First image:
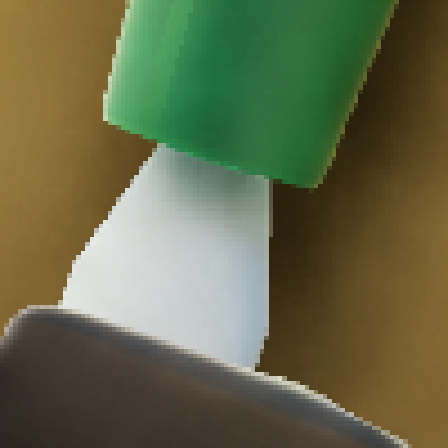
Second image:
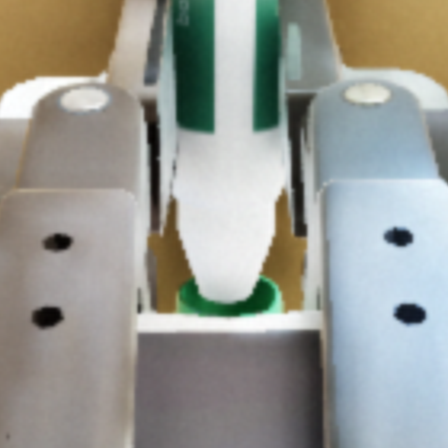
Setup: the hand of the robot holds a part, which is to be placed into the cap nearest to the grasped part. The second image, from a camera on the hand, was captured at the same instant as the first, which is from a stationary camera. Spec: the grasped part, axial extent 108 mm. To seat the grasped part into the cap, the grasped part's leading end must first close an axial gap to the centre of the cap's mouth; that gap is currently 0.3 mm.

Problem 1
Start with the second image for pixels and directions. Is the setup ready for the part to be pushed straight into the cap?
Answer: Yes. It's lined up and straight, so guide it straight in.
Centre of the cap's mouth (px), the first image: (209, 153)
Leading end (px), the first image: (215, 160)
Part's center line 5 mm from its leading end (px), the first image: (193, 228)
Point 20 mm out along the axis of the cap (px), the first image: (119, 422)
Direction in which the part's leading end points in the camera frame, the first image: [0.30, -0.94, -0.16]
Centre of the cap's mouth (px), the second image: (229, 293)
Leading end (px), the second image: (226, 290)
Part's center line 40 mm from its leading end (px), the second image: (227, 37)
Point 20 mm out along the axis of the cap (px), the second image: (230, 172)
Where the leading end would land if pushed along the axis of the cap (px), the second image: (226, 292)
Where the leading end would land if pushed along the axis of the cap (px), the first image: (216, 155)
